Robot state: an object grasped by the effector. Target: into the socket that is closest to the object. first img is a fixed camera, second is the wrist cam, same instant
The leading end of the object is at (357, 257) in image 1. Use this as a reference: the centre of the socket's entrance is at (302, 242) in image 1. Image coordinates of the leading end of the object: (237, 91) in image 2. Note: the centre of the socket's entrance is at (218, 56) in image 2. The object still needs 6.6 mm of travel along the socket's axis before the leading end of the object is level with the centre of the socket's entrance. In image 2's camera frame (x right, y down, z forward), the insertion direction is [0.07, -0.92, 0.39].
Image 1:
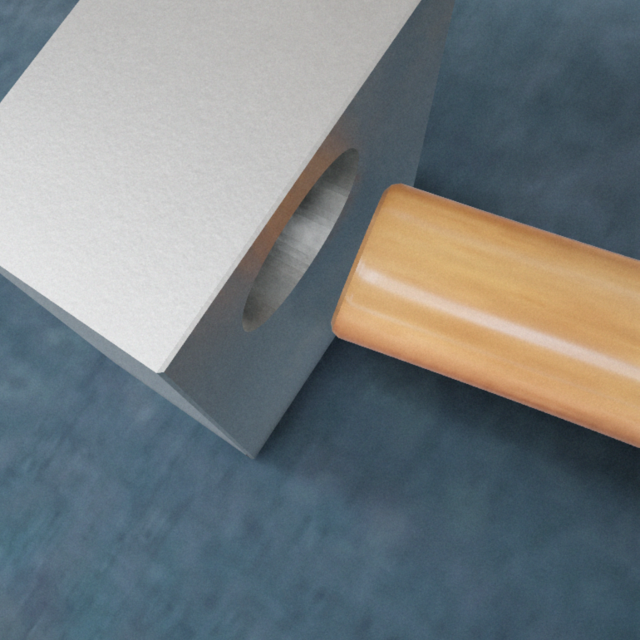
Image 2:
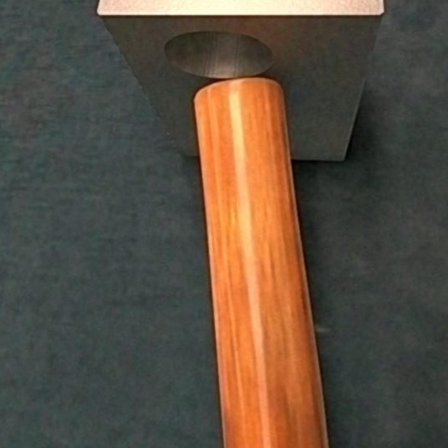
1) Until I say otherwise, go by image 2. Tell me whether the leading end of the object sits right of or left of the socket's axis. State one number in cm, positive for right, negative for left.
+0.72

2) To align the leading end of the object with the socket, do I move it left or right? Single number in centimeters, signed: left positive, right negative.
+0.72

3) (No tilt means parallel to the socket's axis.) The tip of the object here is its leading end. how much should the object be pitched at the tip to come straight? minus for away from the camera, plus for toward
-3°

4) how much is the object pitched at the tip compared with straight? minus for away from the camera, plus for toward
+3°

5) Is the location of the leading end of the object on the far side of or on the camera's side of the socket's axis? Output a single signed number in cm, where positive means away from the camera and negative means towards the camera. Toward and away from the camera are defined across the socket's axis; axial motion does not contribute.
+0.85

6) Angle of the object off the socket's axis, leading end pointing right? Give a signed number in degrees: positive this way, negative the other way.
-11

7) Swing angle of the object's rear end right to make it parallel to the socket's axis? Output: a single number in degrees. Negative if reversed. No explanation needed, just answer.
-11
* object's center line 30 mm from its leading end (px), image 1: (554, 321)
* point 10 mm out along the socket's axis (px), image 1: (360, 271)
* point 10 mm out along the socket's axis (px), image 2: (215, 84)
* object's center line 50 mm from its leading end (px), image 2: (257, 247)
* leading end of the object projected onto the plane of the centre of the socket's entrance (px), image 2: (239, 73)
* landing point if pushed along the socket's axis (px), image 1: (321, 239)
